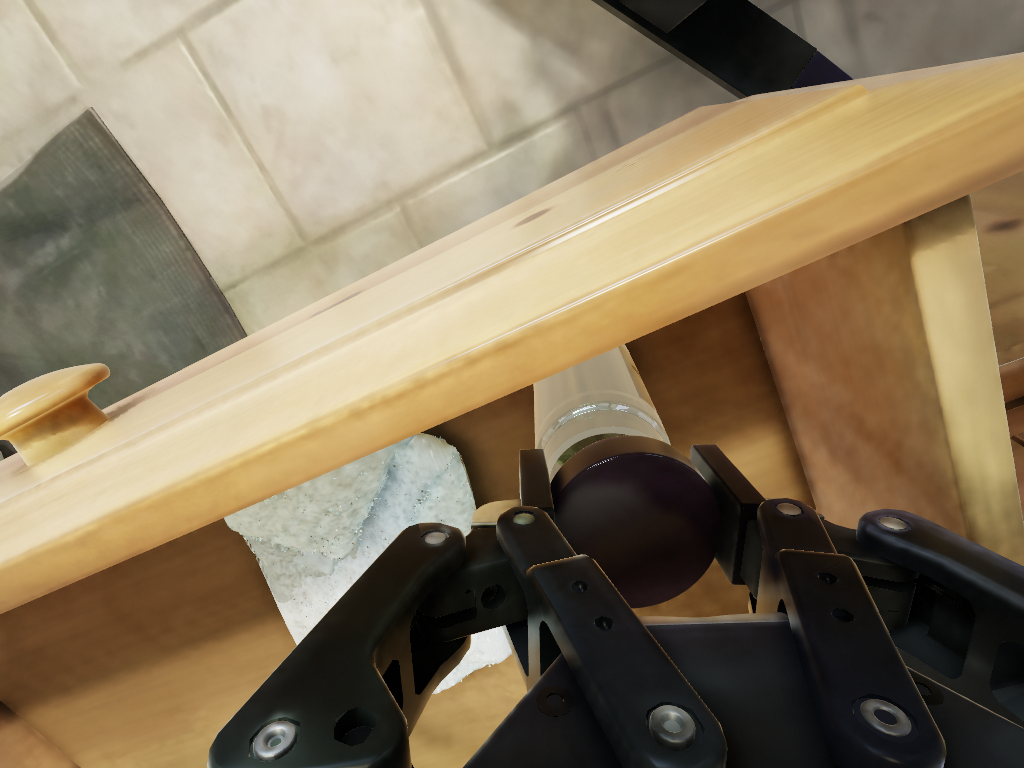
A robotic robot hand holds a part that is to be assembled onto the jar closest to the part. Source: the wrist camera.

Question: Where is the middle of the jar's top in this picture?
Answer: [608, 486]
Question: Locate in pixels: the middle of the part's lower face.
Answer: [625, 511]
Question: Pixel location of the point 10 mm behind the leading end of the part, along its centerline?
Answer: [633, 530]
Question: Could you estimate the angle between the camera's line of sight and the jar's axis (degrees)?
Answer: 34 deg
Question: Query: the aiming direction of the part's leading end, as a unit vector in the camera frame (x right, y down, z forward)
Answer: [-0.01, -0.28, 0.96]
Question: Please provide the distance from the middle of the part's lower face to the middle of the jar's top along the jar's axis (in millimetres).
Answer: 10.6 mm
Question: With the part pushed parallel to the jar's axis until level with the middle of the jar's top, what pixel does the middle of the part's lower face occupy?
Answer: [619, 488]
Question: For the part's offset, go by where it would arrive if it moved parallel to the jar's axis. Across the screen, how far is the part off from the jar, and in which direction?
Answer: 3.0 mm to the right
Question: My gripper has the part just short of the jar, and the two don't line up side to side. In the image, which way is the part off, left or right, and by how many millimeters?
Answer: Right, 3.0 mm
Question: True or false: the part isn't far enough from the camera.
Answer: False
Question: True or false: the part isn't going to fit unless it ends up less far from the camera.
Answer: True
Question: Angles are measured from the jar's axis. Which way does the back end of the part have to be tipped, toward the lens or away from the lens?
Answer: Away from the lens
